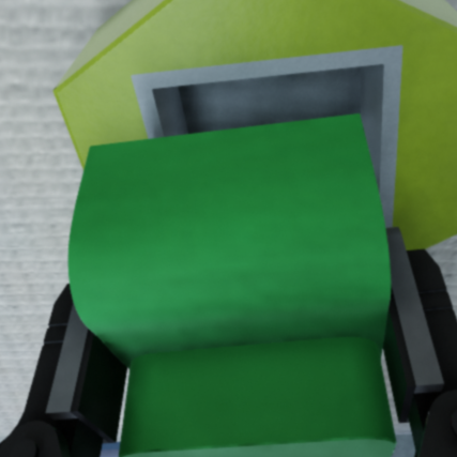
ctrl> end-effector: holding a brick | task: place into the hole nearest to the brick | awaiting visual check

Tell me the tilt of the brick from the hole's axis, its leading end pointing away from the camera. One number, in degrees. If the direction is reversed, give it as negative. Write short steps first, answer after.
Leading end at (243, 208)
50 mm back along its center line: (246, 405)
If it were straight, that would be at (239, 377)
The difference has a component of 35.0 px further from the camera
At about 2.78 px/mm, that's 35.0 / 2.78 = 12.6 mm
Its back end leans asin(12.6 / 50) = 15° that way, so its leading end points nearer to the camera
Answer: -15
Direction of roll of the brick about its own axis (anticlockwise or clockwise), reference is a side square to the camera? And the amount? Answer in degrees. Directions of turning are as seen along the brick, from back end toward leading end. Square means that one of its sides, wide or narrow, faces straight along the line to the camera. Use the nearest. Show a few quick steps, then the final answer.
Across its leading end, its midline runs from (132, 220) to (358, 195)
Square to the camera, that would run from (128, 210) to (356, 205)
So it's rolled about 8° anticlockwise
Answer: Anticlockwise, 8°
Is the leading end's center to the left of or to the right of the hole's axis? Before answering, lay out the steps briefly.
Leading end at (243, 208), hole at (276, 170)
Gap along the axis ≈ 22.6 mm
Pushed straight in, it lands at (244, 161)
Its miss has a component of 32.1 px to the left
Scale that way ≈ 3.18 px/mm
Offset = 32.1 / 3.18 = 10.1 mm
Answer: Left
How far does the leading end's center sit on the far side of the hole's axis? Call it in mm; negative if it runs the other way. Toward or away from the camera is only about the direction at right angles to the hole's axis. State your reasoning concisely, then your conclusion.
Leading end at (243, 208), hole at (276, 170)
Gap along the axis ≈ 22.6 mm
Pushed straight in, it lands at (244, 161)
Its miss has a component of 10.0 px nearer to the camera
Scale that way ≈ 2.59 px/mm
Offset = 10.0 / 2.59 = 3.9 mm
Answer: -3.9
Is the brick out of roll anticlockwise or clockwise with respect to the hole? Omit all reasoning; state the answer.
Anticlockwise
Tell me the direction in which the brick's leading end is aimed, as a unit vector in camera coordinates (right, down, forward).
[-0.03, -0.76, 0.65]
